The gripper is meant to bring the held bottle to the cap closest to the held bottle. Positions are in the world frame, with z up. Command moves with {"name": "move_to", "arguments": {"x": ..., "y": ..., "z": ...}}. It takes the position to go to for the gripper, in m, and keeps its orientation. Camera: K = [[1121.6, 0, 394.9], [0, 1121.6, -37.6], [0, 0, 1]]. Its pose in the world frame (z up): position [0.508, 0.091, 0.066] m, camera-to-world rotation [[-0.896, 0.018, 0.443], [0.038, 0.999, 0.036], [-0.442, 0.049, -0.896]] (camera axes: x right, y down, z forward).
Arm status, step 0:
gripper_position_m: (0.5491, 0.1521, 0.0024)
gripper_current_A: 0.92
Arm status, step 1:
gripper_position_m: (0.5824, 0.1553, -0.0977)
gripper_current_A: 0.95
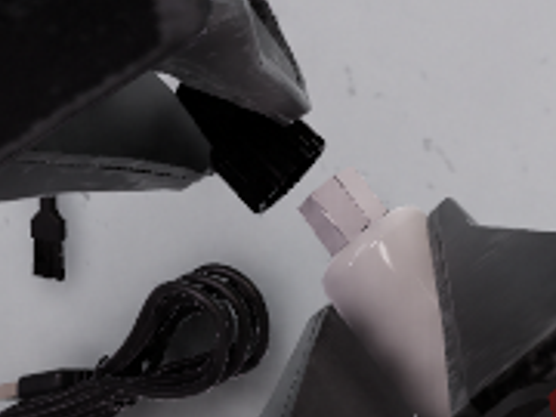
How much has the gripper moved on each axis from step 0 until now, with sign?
(0.0333, 0.0032, -0.1001)

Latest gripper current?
0.95 A
